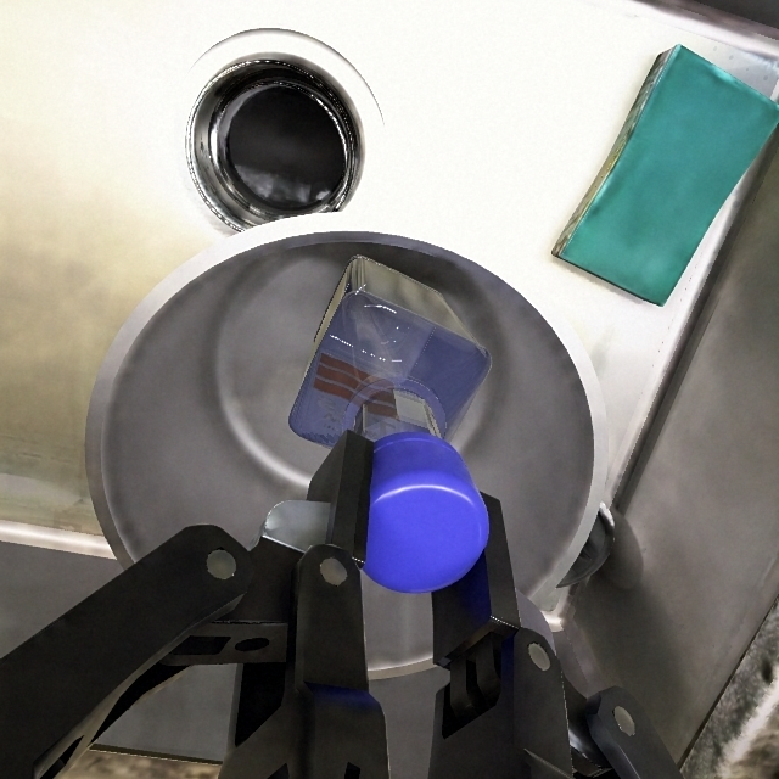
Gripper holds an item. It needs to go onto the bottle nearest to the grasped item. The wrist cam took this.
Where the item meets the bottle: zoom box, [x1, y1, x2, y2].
[310, 370, 500, 560]
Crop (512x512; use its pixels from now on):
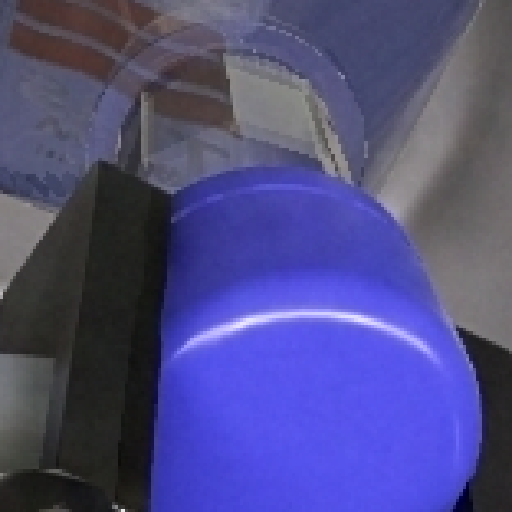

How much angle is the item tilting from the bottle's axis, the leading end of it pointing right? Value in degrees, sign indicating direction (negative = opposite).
-4

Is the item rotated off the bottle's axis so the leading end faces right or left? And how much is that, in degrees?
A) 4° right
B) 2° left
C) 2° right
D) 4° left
D

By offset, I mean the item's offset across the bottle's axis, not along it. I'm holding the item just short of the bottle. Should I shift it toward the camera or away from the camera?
I should shift it toward the camera.

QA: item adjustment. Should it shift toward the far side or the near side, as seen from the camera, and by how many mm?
Near side, 2.7 mm
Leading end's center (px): (262, 320)
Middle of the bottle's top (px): (239, 239)
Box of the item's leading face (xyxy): [94, 167, 426, 463]
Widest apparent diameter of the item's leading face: 337 px
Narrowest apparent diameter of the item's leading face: 293 px
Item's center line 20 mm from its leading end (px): (298, 442)
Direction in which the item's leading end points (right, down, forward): [-0.11, -0.32, 0.94]
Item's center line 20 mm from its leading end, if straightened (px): (282, 445)
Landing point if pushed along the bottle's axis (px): (252, 261)
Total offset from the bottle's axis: 2.9 mm
